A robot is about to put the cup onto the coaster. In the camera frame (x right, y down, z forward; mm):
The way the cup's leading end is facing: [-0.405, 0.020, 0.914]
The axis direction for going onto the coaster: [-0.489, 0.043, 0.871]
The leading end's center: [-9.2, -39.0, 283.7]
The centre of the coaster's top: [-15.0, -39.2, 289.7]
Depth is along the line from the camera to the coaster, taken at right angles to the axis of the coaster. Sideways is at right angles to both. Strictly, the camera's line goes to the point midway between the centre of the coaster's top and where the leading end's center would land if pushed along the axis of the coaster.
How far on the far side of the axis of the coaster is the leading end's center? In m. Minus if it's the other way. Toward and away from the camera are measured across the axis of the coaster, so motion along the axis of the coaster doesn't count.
+0.0018

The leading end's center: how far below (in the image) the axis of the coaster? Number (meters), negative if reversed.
+0.0013

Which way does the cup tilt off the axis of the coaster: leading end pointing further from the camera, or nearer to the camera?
Further
